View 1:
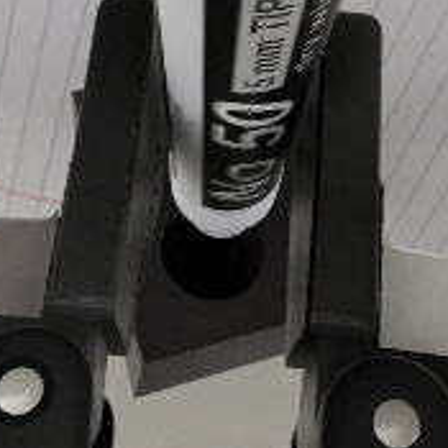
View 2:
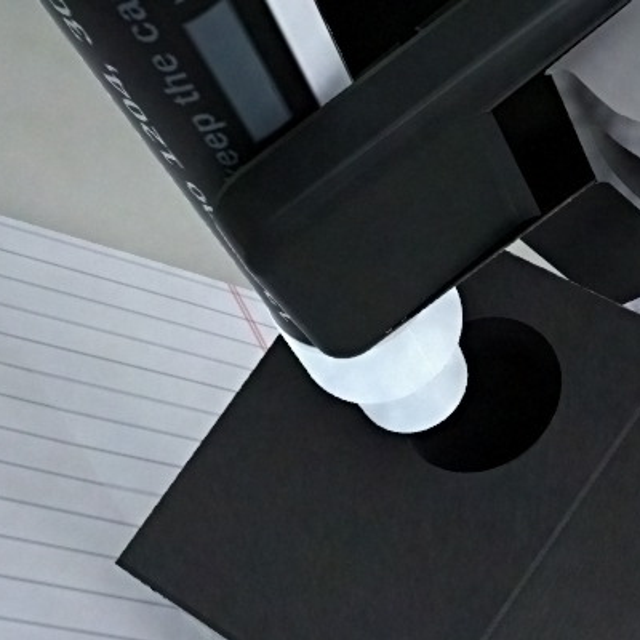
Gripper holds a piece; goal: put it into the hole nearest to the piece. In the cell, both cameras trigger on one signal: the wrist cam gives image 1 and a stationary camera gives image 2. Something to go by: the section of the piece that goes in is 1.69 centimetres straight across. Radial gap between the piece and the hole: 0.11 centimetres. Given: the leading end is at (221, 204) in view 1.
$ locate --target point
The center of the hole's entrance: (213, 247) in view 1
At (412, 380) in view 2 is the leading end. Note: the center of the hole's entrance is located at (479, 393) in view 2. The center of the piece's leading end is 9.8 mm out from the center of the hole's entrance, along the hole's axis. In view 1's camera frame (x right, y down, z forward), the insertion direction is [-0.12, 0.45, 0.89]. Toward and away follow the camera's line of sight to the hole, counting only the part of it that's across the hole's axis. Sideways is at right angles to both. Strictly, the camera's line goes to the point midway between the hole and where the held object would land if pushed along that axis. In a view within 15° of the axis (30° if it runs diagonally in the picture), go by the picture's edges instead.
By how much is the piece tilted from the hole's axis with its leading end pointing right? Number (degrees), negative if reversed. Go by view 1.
4
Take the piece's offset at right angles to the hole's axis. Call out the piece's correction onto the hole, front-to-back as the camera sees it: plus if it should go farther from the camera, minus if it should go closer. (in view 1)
-5 mm
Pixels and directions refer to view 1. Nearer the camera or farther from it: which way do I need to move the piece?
Nearer the camera.
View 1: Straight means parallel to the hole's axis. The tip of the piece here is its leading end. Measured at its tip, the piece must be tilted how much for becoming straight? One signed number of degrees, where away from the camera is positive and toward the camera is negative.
-6°
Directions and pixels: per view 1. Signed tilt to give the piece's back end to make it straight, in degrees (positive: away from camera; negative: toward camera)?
+6°
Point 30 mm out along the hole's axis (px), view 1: (237, 186)
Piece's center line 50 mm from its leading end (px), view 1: (235, 82)
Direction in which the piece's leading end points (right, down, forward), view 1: [-0.02, 0.38, 0.92]
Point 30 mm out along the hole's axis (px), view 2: (374, 257)
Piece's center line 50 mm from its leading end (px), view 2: (256, 119)
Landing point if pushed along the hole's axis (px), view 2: (444, 420)
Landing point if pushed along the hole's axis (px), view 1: (214, 222)
